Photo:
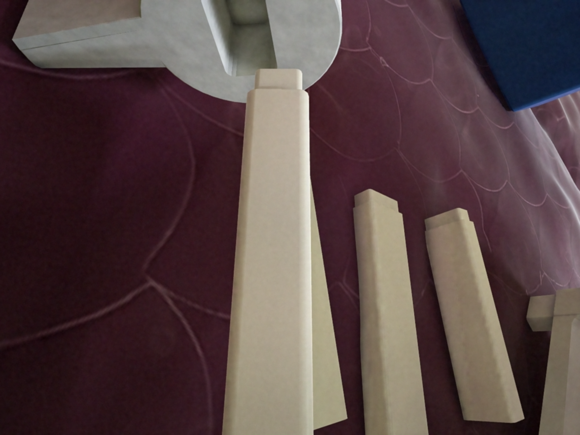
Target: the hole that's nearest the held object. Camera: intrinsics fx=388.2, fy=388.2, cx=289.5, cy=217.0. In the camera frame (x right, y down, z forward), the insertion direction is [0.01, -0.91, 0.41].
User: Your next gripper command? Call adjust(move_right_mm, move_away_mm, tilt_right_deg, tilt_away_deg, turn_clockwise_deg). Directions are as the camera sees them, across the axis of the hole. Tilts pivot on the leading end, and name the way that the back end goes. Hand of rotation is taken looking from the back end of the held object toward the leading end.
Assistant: adjust(-15.8, -3.0, 0, 1, -6)

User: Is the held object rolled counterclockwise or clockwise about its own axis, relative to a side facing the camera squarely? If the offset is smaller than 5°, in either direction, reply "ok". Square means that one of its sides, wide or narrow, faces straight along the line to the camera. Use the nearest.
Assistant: ok

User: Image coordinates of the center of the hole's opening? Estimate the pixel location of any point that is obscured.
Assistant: x=242, y=37

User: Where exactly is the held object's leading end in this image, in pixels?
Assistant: x=279, y=102

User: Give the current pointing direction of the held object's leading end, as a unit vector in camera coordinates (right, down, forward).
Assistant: [0.01, -0.91, 0.42]

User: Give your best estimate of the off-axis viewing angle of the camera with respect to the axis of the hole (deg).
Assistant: 41

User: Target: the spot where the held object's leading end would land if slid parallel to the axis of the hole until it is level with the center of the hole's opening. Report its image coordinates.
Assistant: x=281, y=47

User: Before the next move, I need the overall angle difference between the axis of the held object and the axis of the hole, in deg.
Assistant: 1
